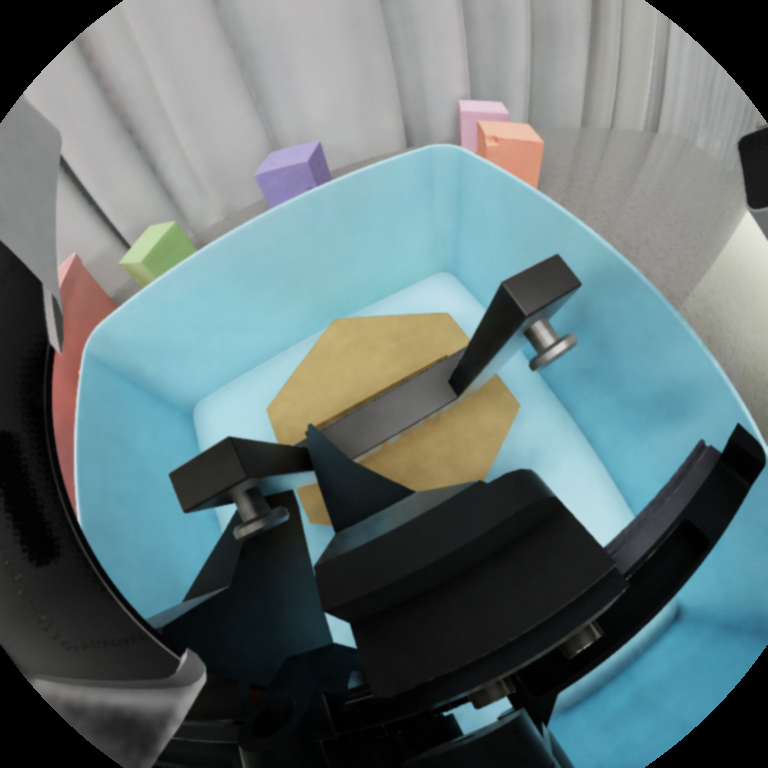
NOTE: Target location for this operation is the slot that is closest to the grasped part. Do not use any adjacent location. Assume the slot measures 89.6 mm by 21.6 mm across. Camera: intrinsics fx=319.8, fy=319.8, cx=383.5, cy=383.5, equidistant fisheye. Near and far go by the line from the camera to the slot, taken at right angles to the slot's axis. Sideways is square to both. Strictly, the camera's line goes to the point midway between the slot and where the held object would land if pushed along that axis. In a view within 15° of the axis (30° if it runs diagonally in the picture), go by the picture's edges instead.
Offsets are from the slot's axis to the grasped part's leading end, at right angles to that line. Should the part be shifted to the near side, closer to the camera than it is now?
No

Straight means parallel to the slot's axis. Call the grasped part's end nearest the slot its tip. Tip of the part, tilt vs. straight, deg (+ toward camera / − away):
-14°

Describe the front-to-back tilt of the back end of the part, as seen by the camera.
Leaning toward the camera

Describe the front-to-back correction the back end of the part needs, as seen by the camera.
Leaning away from the camera
